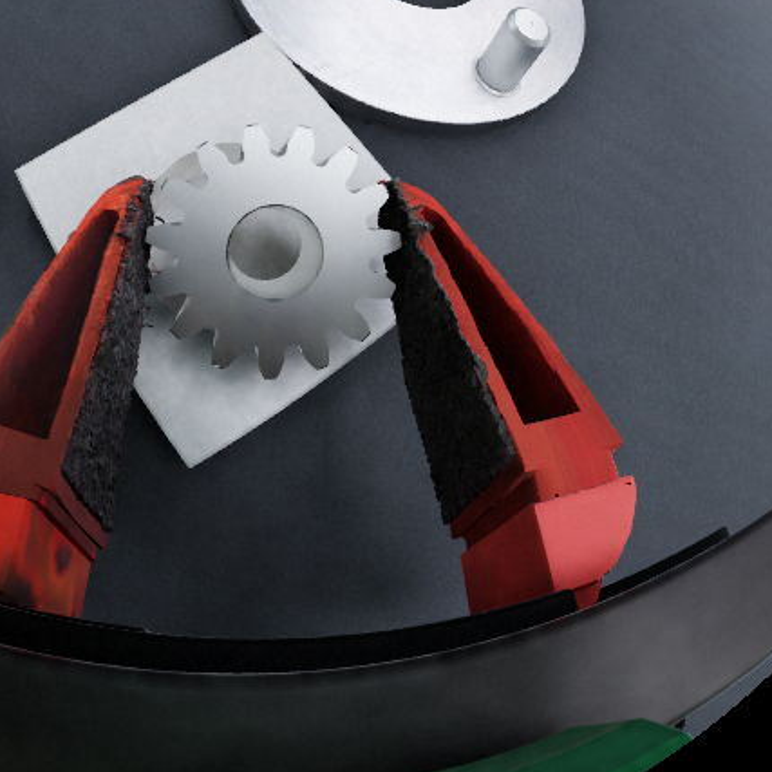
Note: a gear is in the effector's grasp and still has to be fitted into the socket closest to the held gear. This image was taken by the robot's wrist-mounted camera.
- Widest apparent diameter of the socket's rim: 201 px
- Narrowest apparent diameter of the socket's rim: 191 px
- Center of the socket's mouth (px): (236, 233)
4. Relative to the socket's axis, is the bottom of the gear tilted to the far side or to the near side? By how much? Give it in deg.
19° to the far side
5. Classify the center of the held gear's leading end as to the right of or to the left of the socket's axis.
Right
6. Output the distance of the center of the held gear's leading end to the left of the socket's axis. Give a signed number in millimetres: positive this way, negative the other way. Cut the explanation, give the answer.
-6
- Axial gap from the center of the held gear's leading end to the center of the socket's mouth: 7 mm
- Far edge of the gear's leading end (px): (280, 143)
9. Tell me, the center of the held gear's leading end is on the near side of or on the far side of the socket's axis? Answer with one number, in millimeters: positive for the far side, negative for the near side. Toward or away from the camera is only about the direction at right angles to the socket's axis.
-4
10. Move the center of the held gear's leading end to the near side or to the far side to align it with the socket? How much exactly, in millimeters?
4 mm to the far side
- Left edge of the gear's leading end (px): (162, 228)
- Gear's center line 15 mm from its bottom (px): (270, 248)
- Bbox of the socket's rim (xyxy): [136, 143, 336, 334]
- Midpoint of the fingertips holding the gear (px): (268, 224)
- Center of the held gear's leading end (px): (264, 244)
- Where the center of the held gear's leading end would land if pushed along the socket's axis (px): (262, 253)
